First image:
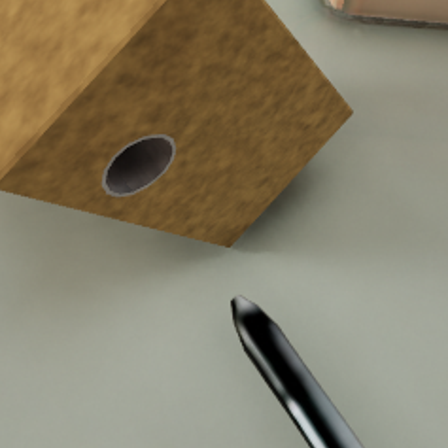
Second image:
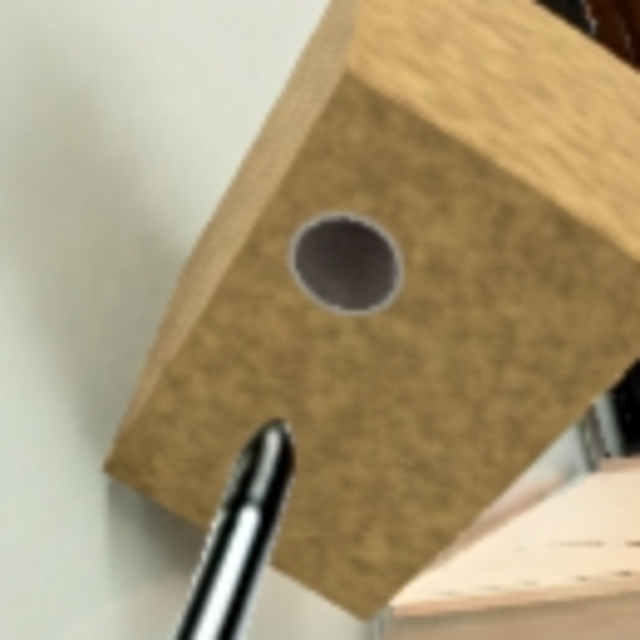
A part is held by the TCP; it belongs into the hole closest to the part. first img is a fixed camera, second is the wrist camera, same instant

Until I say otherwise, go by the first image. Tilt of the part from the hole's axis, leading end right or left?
right
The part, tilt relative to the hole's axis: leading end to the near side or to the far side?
far side
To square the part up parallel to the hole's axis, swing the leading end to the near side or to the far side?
near side
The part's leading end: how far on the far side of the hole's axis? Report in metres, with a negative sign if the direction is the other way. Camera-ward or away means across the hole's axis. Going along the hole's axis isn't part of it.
0.0031
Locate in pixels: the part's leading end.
(235, 298)
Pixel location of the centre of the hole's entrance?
(140, 165)
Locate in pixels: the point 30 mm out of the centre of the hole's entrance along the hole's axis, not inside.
(269, 327)
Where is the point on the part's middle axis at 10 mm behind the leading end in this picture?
(278, 365)
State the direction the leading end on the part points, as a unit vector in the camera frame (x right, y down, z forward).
[-0.56, -0.59, 0.58]
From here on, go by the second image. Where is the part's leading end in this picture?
(278, 424)
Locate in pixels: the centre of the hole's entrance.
(346, 265)
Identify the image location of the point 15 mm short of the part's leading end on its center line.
(241, 533)
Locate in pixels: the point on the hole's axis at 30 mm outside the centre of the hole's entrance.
(299, 469)
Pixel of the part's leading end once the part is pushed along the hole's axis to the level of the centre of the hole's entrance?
(317, 273)
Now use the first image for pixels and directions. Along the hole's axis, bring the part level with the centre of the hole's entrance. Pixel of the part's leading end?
(141, 179)
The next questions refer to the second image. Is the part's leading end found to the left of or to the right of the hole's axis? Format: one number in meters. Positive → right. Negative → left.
-0.0027
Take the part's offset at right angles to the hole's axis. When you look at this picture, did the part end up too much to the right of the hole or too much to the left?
left
